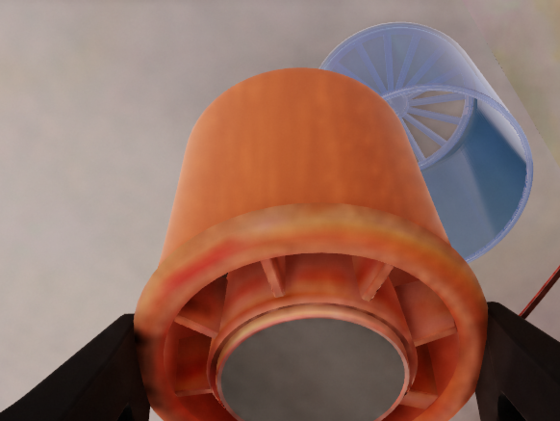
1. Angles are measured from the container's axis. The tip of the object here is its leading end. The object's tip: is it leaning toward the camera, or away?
toward

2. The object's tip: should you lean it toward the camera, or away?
away

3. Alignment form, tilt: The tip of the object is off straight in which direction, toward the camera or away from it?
The tip is off straight by 6° toward the camera.

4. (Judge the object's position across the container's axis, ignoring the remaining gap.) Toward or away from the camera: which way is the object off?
Toward the camera

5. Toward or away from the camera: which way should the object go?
Away from the camera

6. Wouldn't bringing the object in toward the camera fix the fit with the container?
No

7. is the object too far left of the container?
yes

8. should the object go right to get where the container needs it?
yes
